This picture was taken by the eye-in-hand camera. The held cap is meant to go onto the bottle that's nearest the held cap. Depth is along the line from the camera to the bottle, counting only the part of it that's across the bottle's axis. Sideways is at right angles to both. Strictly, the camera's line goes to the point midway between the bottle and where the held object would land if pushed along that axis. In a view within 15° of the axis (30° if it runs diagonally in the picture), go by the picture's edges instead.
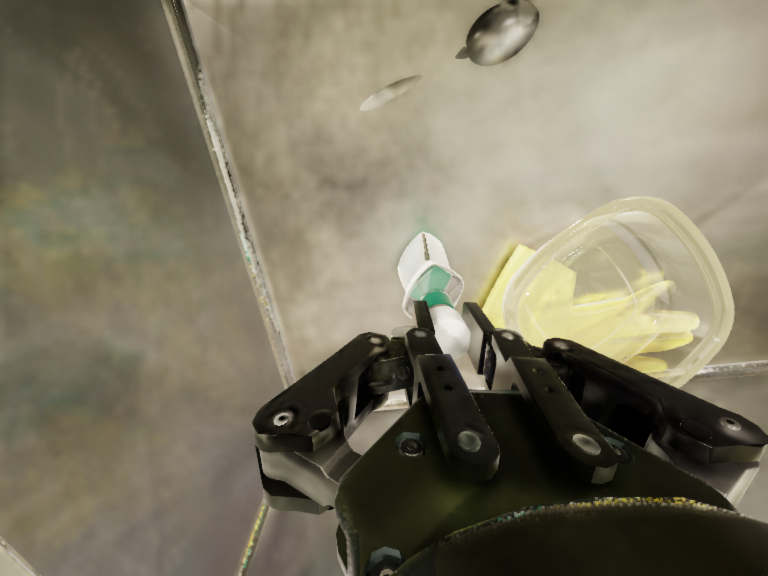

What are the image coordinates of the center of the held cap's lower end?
(441, 325)
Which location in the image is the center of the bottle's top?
(440, 317)
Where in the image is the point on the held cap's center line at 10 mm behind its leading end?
(445, 333)
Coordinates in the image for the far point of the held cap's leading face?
(447, 343)
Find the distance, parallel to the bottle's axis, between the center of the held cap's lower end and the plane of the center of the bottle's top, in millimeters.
12 mm
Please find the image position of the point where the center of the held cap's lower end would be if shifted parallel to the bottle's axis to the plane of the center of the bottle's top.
(438, 315)
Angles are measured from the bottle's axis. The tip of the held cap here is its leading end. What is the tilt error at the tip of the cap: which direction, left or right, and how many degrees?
Left, 3°
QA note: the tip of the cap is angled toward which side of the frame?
Left
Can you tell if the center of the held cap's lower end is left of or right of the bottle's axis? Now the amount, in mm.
1 mm left
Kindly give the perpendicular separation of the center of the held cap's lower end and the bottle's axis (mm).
2
